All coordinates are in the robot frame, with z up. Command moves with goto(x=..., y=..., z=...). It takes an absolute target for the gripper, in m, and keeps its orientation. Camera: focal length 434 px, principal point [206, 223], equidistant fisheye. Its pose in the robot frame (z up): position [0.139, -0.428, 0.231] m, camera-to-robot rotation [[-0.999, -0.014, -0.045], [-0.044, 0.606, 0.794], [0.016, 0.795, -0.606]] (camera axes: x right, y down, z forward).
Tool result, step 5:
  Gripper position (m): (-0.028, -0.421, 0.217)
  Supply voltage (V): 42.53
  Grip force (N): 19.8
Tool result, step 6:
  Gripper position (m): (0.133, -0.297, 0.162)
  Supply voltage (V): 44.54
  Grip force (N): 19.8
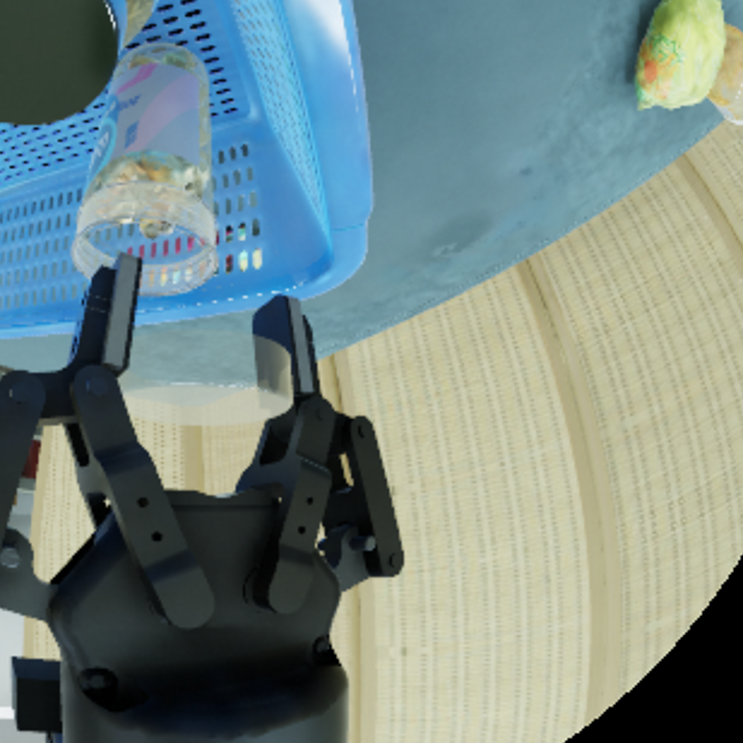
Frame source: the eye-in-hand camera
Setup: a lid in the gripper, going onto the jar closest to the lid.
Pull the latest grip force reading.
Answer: 19.8 N
